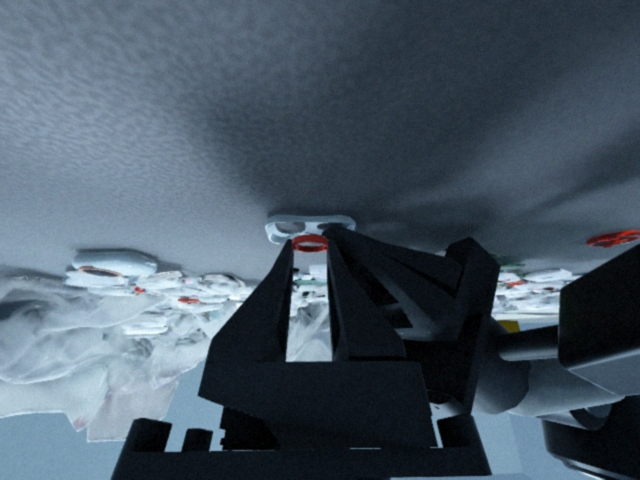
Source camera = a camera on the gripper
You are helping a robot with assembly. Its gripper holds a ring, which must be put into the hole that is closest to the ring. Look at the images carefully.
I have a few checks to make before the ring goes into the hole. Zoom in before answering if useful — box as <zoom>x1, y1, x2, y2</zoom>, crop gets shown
<zoom>220, 170, 390, 340</zoom>
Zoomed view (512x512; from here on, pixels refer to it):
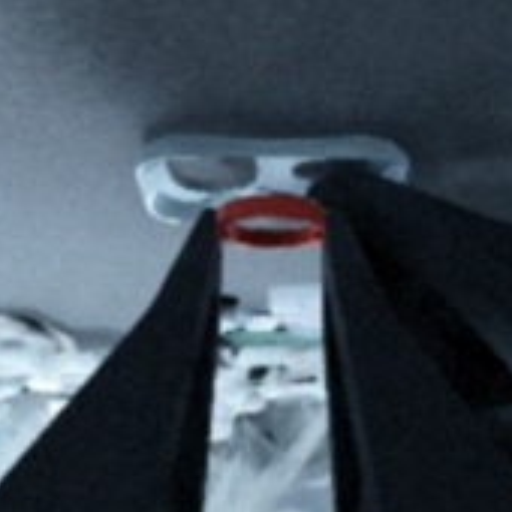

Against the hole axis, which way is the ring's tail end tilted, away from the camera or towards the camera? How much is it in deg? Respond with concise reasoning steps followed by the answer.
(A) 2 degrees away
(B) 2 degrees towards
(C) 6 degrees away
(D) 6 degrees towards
If it were straight, the ring would be seen about 69° from end-on
It's seen about 75° from end-on
Its tail end leans 75 - 69 = 6° away from the camera, so its leading end points towards the camera
=> C
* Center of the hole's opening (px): [272, 192]
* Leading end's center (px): [272, 214]
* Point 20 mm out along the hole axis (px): [272, 287]
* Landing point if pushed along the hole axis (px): [272, 188]
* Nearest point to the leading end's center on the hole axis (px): [272, 217]
